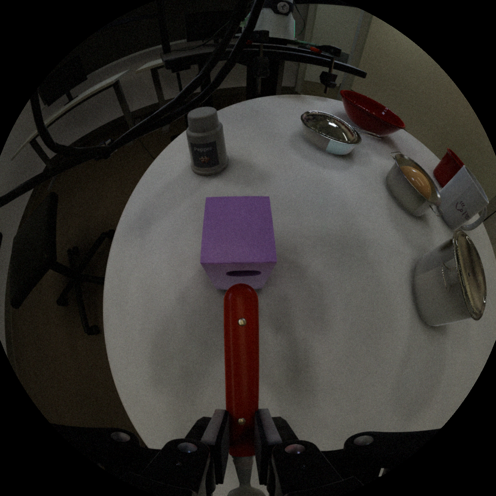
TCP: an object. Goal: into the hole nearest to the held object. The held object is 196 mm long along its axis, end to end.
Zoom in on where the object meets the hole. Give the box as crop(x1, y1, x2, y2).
crop(140, 180, 350, 390)
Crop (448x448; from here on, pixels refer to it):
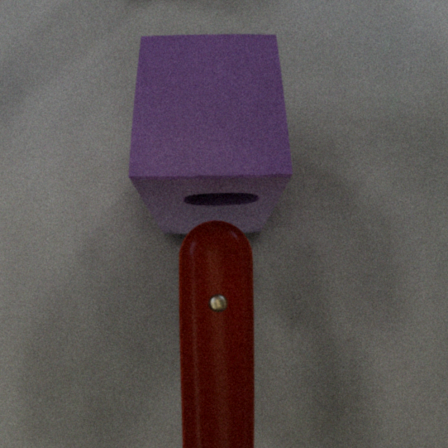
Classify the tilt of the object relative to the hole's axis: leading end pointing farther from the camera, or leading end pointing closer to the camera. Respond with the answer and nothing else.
farther
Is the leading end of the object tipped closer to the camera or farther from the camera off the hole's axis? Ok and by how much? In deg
farther, 4 deg
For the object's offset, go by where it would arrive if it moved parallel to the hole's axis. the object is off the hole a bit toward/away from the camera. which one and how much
toward, 5.3 mm
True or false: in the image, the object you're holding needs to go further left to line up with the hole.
False
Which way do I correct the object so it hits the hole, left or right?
right
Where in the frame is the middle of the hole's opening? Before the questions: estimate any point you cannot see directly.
(221, 199)
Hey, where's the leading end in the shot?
(215, 221)
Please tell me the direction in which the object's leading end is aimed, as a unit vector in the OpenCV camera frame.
[-0.03, -0.88, 0.47]
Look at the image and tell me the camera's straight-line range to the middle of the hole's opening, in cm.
10.1 cm
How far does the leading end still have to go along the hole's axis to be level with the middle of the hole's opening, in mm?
7.1 mm
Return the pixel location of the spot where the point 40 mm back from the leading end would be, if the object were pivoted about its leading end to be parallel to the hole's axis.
(220, 388)
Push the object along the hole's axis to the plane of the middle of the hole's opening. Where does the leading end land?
(214, 193)
